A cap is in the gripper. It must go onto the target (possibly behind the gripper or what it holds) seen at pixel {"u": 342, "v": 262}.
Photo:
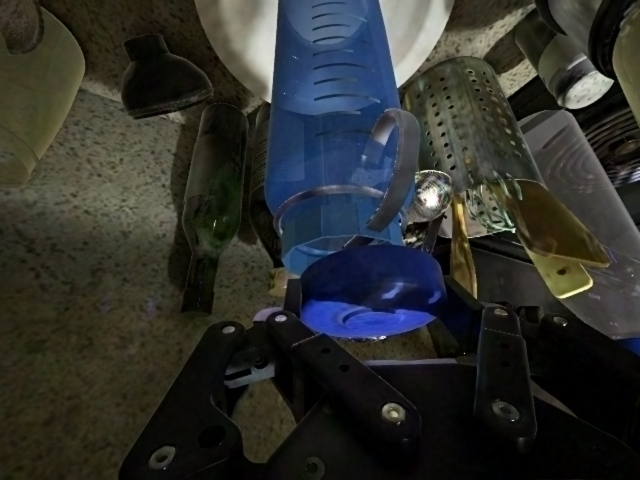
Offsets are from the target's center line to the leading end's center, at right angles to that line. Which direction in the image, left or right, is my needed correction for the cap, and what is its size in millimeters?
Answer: Left, 13.4 mm
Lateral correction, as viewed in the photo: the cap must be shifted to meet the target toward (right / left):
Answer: Left
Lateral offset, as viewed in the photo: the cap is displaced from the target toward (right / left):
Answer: Right
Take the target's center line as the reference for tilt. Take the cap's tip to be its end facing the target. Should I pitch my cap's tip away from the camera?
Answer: No.
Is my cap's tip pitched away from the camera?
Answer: Yes.
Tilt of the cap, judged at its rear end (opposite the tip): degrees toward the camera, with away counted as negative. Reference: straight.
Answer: 8.5°
